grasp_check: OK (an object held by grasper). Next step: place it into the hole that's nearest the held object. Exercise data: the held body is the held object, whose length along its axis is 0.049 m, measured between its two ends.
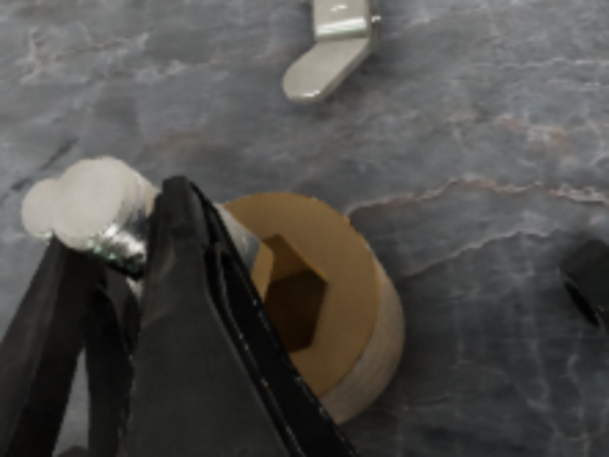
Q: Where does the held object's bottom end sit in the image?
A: (214, 279)

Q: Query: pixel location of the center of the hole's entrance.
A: (261, 300)

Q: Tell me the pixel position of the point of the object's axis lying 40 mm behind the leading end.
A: (115, 216)

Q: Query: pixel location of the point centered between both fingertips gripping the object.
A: (144, 220)

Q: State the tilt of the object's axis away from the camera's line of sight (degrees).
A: 28.4°

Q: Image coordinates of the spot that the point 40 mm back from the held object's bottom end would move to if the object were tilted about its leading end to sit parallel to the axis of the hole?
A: (129, 214)

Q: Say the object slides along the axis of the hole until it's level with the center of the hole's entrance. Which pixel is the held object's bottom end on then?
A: (240, 298)

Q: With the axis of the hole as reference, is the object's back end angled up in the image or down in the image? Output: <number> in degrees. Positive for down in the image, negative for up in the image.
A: 0.0

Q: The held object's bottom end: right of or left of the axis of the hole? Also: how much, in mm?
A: Left, 5 mm

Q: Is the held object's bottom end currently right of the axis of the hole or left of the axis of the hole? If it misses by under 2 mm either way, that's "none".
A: Left

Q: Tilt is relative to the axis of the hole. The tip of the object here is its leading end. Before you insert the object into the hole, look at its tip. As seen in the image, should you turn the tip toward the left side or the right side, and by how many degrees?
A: The left side, 3.6 degrees

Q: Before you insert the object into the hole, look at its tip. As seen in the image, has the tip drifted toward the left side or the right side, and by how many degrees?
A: The right side, 3.6 degrees

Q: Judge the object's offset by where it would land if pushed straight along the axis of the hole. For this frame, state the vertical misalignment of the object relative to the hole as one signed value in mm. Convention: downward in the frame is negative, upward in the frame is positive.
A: +1 mm
